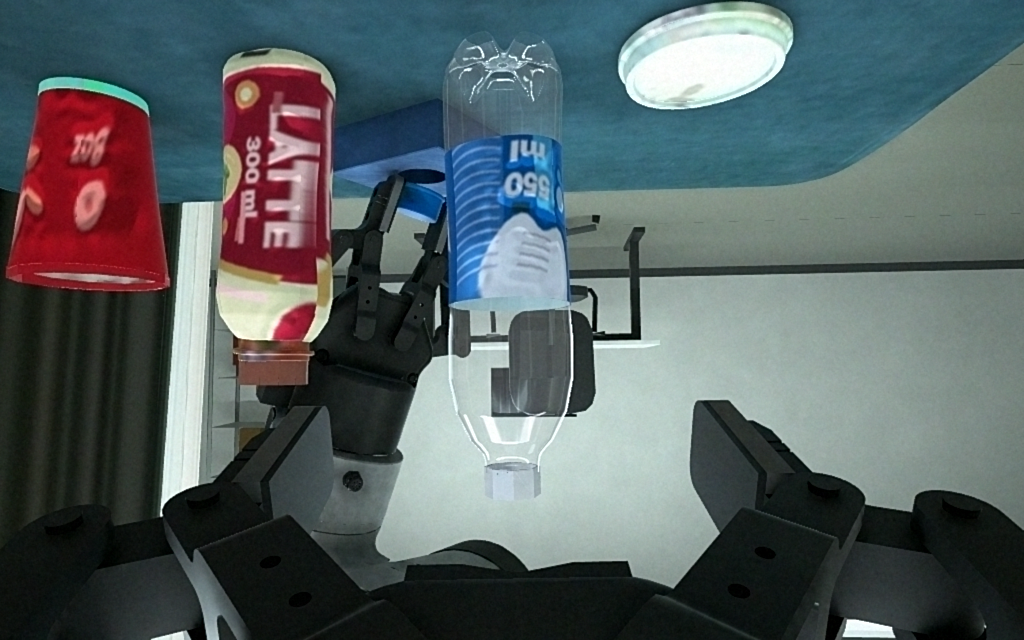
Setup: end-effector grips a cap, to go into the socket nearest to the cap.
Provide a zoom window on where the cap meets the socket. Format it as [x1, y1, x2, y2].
[370, 130, 470, 230]
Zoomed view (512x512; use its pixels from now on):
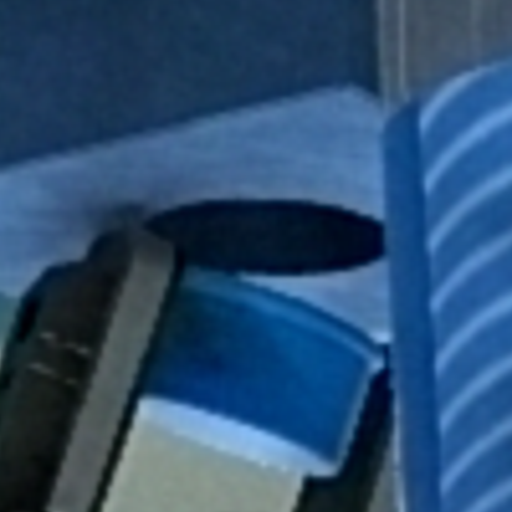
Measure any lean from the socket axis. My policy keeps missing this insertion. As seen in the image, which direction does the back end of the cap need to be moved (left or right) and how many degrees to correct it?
Right, 18 degrees
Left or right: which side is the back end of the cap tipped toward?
Left
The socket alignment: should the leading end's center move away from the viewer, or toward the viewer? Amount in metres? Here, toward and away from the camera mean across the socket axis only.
Can't tell exactly from this view: somewhere between 0.0010 m away and 0.0110 m away. A closer look or another angle would help.
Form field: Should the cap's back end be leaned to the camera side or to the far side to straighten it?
The back end should be leaned 3° to the camera side.
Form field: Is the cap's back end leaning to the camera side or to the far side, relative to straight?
The back end leans 3° to the far side.
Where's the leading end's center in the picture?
(269,309)
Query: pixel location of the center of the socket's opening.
(269,238)
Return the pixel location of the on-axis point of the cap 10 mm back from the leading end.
(245,381)
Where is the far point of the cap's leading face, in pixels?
(271,337)
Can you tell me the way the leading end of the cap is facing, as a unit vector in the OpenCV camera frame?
[0.30, -0.95, 0.06]
